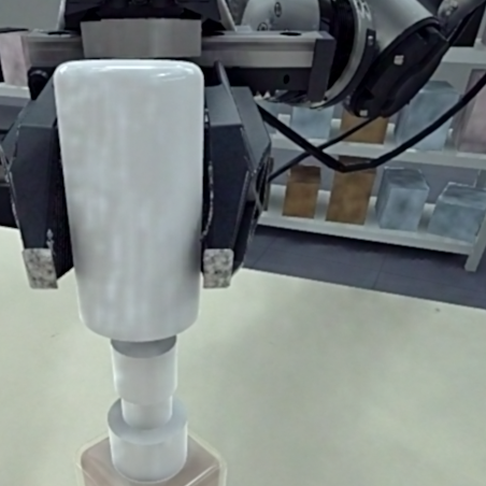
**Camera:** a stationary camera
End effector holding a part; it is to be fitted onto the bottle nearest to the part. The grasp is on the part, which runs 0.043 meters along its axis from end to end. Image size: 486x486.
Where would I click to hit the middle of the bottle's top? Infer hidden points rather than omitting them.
(143, 335)

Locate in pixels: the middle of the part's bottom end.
(140, 311)

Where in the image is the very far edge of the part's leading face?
(139, 286)

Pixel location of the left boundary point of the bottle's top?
(109, 336)

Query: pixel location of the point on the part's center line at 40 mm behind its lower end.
(129, 82)

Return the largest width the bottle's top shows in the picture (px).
67 px

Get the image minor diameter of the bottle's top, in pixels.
38 px

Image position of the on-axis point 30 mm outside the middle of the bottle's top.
(136, 196)

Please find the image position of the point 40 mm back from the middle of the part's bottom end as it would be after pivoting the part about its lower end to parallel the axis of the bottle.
(128, 84)

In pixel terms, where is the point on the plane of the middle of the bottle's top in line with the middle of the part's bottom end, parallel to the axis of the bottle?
(142, 343)

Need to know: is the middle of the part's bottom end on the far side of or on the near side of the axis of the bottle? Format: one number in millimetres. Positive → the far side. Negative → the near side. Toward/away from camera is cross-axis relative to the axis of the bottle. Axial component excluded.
-3

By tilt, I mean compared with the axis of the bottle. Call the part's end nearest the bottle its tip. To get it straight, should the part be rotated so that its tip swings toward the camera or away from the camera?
Away from the camera

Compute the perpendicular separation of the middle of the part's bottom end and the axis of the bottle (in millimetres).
3 mm
